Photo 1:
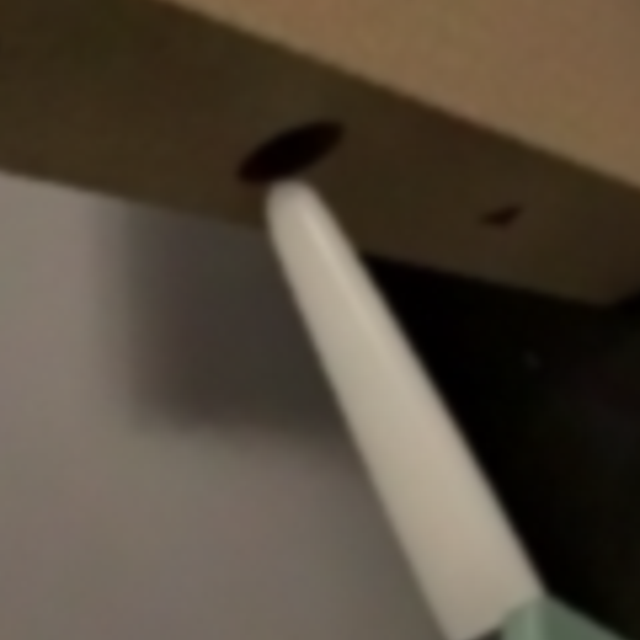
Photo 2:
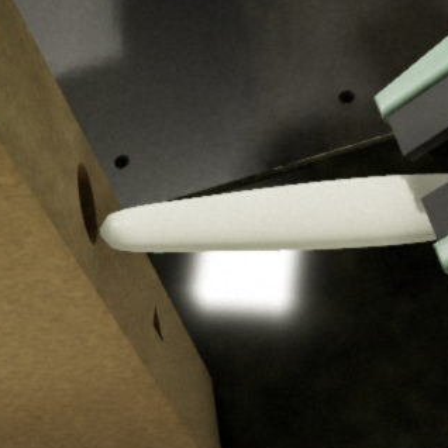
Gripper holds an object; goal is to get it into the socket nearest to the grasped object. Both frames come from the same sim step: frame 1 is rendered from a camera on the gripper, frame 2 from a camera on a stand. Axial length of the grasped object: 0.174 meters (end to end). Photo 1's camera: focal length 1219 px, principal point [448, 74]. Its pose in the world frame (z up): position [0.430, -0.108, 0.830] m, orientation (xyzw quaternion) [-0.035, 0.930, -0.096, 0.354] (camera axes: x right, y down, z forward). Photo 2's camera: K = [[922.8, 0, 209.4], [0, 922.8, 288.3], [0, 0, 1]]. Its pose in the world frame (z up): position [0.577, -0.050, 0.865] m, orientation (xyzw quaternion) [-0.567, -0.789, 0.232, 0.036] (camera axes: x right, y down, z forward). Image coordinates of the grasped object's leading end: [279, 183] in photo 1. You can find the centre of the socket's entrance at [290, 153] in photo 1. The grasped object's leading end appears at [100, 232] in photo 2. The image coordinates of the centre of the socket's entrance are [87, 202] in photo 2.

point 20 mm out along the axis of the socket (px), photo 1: [330, 337]
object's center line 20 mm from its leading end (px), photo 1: [364, 354]
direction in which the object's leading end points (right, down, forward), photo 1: [-0.46, -0.86, 0.21]
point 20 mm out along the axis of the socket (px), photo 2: [212, 173]
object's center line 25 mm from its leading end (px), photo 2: [256, 220]
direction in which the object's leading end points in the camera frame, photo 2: [-0.98, 0.09, -0.18]
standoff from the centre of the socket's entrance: 1.0 mm
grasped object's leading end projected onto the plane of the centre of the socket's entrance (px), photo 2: [94, 233]
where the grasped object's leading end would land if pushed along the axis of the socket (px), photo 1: [278, 175]
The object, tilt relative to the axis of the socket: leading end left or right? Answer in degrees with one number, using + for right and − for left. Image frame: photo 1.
-14
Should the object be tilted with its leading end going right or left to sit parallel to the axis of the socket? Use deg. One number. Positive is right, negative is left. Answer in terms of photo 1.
14
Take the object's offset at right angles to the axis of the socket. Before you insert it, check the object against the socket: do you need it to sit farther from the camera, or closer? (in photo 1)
Closer
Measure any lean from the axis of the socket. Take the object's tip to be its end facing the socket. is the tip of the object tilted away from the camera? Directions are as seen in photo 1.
no
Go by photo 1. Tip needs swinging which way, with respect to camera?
Away from the camera.
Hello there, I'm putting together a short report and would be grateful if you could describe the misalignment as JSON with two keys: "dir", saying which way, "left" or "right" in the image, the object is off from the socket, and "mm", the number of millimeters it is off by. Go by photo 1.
{"dir": "left", "mm": 1.7}
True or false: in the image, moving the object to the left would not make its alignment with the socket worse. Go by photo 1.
False
